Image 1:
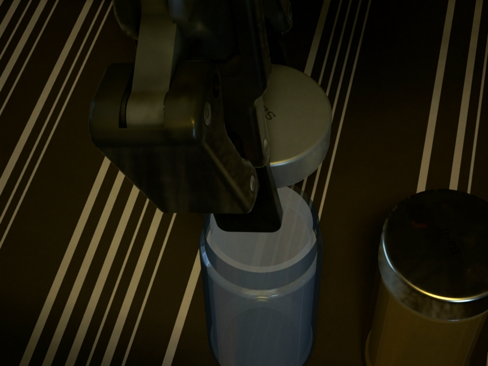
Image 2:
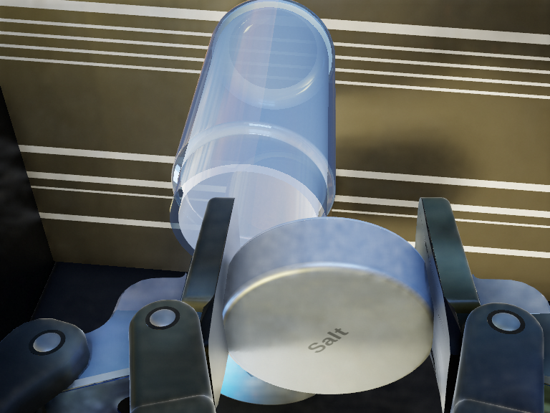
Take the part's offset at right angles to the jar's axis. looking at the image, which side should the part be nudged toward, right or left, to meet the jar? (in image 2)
left
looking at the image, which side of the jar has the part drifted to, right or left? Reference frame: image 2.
right
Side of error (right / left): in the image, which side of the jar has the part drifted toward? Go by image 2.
Right
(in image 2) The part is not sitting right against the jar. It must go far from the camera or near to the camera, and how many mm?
Far from the camera, by 3.9 mm.
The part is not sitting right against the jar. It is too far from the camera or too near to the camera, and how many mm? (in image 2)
Too near to the camera, by 3.9 mm.
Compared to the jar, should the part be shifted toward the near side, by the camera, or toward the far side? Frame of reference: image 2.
Toward the far side, 3.9 mm.
